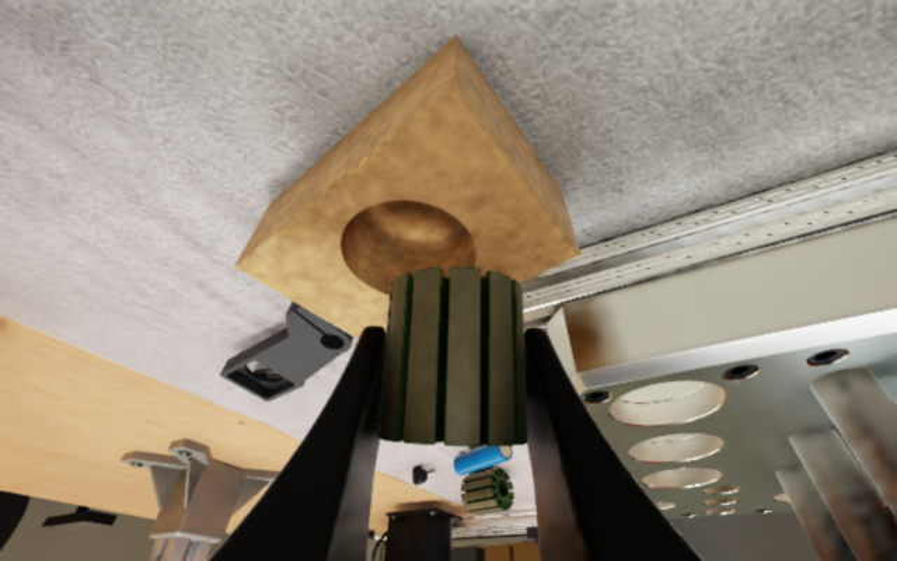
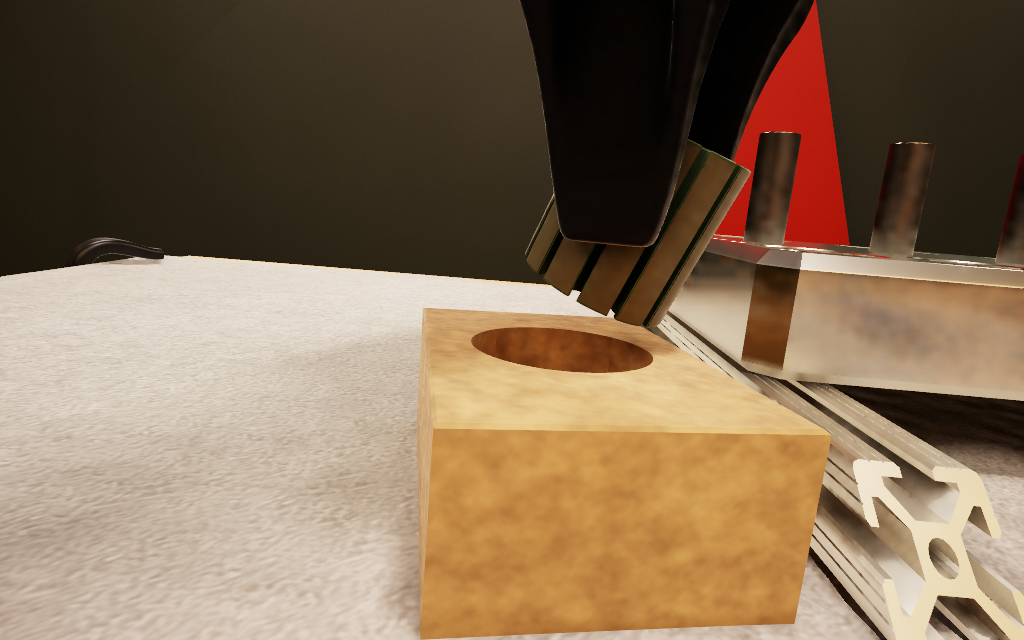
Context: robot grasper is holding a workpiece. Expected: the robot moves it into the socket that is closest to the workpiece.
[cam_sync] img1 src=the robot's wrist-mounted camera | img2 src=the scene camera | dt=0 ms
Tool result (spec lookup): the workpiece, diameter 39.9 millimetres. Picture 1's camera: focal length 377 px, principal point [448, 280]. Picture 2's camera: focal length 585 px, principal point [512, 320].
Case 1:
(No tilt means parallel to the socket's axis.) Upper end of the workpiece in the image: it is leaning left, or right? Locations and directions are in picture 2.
right
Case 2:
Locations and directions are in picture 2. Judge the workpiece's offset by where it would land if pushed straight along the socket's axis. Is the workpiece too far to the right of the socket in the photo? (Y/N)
Y
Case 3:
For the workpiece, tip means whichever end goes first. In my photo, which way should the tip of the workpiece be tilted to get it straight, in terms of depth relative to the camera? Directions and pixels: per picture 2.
Toward the camera
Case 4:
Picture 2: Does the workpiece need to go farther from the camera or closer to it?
Closer to the camera, by 15 mm.
